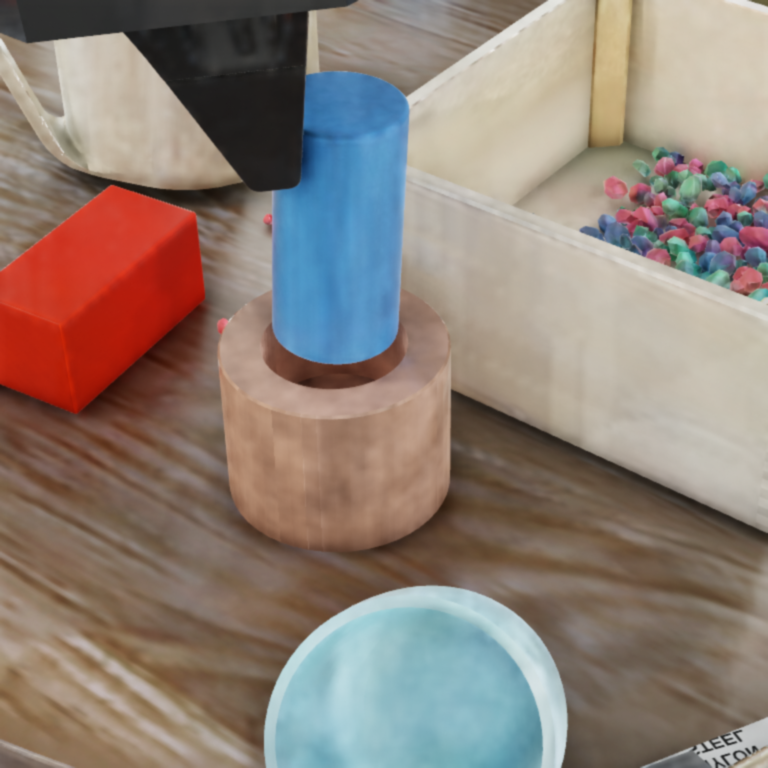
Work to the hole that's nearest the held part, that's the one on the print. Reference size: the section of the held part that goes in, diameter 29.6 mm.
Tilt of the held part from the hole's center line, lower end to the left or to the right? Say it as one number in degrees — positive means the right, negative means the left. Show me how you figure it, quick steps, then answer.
Lower end at [335, 327]
50 mm back along its center line: [341, 142]
If it were straight, that would be at [327, 143]
The difference has a component of 14.0 px to the right
At about 4.59 px/mm, that's 14.0 / 4.59 = 3.1 mm
Its top leans asin(3.1 / 50) = 4° that way, so its lower end points to the left
Final answer: -4
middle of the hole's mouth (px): [334, 343]
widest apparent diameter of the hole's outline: 147 px
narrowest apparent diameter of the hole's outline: 89 px
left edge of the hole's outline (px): [260, 346]
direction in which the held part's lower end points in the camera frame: [-0.04, 0.79, 0.61]
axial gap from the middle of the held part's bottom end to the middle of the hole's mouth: 4.4 mm
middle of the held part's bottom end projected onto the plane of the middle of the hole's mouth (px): [335, 342]
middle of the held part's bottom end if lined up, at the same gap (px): [333, 328]
